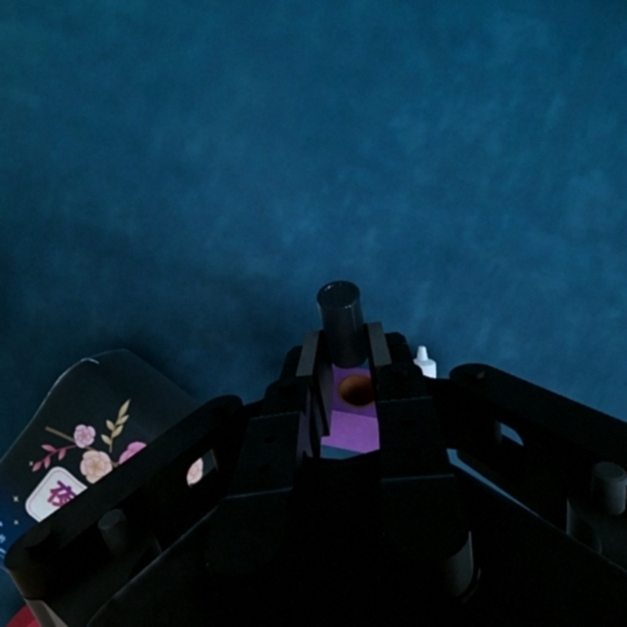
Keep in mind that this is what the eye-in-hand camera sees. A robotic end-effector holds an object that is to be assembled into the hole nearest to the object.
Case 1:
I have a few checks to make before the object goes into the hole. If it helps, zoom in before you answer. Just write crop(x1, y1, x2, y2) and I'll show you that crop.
crop(230, 240, 440, 450)
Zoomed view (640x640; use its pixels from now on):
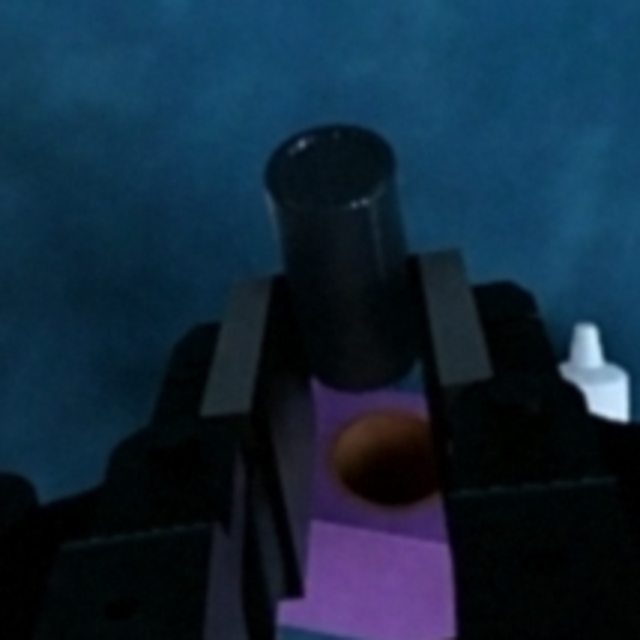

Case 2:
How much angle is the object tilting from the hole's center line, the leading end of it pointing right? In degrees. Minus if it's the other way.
6

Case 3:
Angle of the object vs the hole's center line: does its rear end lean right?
no

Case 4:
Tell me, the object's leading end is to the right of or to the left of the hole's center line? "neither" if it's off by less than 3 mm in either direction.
left

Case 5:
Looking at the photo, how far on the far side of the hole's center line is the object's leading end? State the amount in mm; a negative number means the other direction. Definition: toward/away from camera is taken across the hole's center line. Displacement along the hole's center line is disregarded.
2.1

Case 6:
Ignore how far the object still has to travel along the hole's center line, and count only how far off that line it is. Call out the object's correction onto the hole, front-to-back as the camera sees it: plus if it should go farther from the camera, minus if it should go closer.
-2.1 mm

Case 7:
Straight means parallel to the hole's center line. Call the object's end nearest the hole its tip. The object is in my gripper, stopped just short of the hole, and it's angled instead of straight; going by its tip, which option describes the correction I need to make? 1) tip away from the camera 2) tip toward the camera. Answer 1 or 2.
2

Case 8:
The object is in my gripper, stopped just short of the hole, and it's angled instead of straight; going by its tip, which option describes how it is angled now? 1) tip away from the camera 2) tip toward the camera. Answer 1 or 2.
1
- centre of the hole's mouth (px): (392, 458)
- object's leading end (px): (362, 347)
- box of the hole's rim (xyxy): [333, 414, 452, 505]
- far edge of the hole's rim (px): (392, 414)
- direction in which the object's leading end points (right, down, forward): [0.17, 0.72, 0.67]
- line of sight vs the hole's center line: 40 degrees
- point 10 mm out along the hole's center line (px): (393, 408)
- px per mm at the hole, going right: 7.4
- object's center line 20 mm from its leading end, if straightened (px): (360, 228)
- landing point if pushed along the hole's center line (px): (363, 446)
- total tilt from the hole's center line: 7 degrees
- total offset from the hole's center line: 4.6 mm
